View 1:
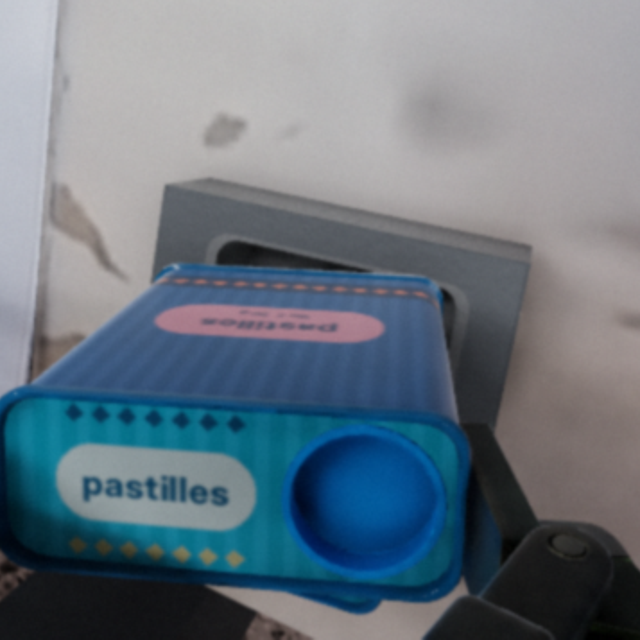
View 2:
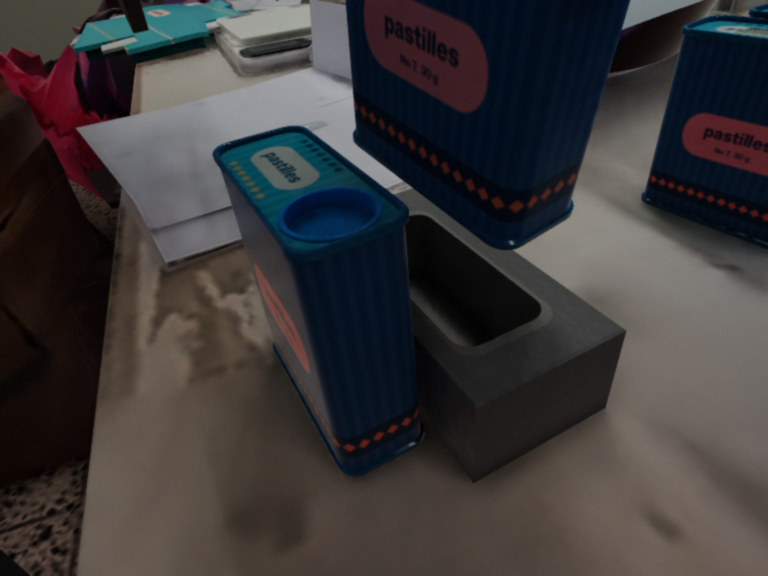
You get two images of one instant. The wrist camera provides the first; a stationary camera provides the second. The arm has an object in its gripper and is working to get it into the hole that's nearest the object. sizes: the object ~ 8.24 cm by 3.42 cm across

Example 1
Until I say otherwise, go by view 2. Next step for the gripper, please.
Tilt the object's back end 4.0° left and 9.4° away from the camera, pivoting on its leading end. Twist it 7.9° clockwise, as seen from its back end. Move the object 6 mm left and 3 mm towards the camera. Then guide it straight in.
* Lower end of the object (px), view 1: [296, 326]
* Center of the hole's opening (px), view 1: [326, 314]
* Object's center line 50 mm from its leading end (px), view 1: [266, 396]
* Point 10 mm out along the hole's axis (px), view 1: [318, 321]
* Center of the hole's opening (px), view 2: [438, 269]
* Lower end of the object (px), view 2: [452, 171]
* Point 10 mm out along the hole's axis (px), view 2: [438, 248]
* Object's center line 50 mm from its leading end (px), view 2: [464, 17]
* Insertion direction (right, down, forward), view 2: [0.09, 0.78, 0.61]
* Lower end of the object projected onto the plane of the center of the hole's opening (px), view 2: [453, 265]
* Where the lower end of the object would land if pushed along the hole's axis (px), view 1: [332, 297]
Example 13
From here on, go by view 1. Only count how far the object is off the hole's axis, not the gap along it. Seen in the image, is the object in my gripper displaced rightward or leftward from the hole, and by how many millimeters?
Rightward, 2 mm
